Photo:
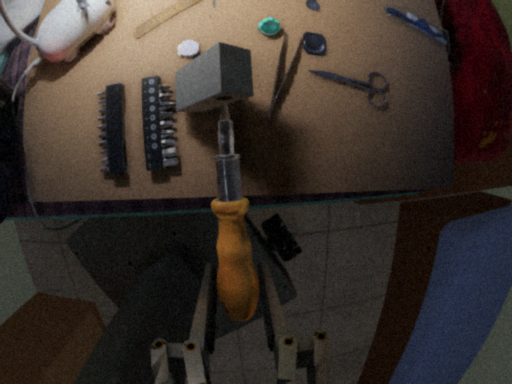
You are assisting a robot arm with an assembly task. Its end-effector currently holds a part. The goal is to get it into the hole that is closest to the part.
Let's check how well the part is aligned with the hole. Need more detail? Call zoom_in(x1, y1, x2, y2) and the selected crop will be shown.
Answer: zoom_in(170, 70, 270, 170)
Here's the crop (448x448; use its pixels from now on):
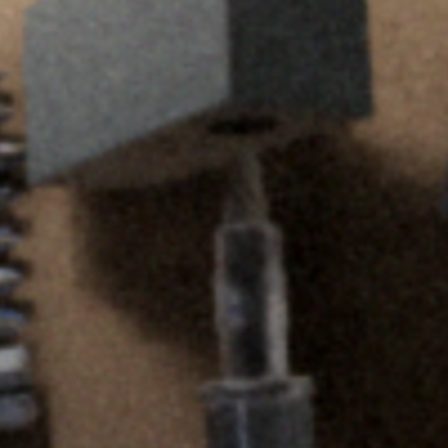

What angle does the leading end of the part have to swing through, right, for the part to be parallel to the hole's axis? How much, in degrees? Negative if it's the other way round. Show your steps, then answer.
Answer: Leading end at x=242, y=140
30 mm back along its center line: x=252, y=328
If it were straight, that would be at x=254, y=327
The difference has a component of 2.4 px left
At about 6.38 px/mm, that's 2.4 / 6.38 = 0.4 mm
Its tail end leans asin(0.4 / 30) = 1° that way, so its leading end points right
Answer: -1

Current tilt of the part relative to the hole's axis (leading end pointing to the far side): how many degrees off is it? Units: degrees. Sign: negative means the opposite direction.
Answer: -1
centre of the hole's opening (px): x=241, y=126
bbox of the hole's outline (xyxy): [203, 117, 280, 134]
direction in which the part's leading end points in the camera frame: [-0.05, -0.98, -0.20]
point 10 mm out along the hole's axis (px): x=245, y=188
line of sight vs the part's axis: 79°
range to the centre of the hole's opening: 16.8 cm
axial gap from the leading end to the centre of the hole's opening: 1.8 mm
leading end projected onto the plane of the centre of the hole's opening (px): x=241, y=129
